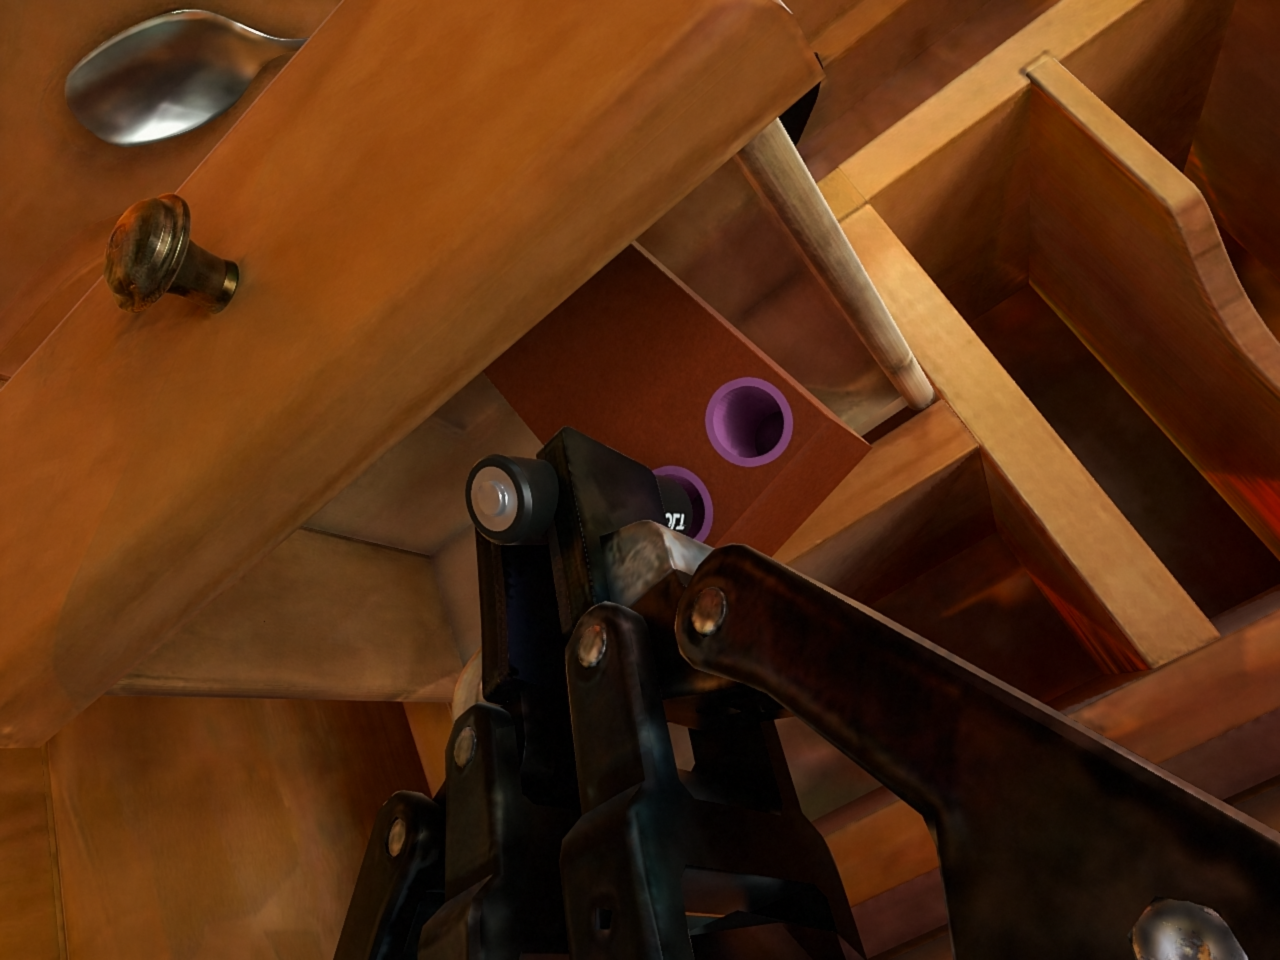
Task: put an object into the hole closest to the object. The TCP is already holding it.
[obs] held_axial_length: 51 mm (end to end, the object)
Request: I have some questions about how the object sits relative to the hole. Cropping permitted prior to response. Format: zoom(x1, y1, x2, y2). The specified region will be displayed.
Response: zoom(460, 390, 750, 680)
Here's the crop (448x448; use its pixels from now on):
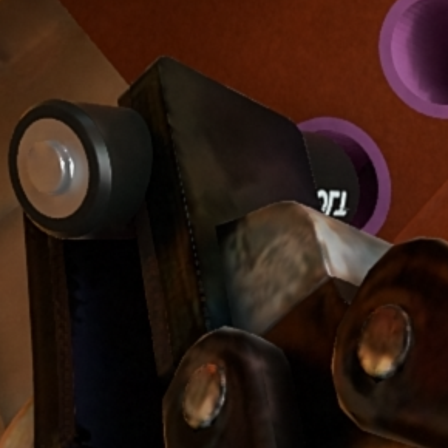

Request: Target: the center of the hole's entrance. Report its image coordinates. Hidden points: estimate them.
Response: (327, 184)

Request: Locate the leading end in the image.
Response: (318, 183)

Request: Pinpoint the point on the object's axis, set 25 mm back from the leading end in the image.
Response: (198, 178)

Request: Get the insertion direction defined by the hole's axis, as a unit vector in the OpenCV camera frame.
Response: [0.53, 0.16, 0.83]

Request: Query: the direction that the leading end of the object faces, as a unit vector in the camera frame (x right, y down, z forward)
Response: [0.57, 0.05, 0.82]

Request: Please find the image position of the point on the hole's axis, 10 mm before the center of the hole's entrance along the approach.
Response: (288, 173)

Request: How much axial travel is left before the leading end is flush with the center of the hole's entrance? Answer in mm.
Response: 1.8 mm

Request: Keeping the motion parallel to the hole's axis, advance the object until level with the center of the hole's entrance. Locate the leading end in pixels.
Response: (325, 185)

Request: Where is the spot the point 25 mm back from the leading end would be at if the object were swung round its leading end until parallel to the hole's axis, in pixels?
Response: (208, 155)

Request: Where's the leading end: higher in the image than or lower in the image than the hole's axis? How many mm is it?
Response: 0.2 mm lower

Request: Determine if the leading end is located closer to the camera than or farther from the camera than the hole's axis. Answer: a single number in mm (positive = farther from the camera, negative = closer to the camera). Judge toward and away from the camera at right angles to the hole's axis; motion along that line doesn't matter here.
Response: 0.2

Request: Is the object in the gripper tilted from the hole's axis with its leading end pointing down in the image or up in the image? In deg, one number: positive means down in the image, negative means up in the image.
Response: -7

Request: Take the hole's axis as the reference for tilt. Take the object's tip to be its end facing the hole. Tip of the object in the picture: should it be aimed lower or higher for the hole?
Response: lower

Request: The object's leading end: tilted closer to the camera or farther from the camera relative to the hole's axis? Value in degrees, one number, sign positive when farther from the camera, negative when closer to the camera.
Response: -1
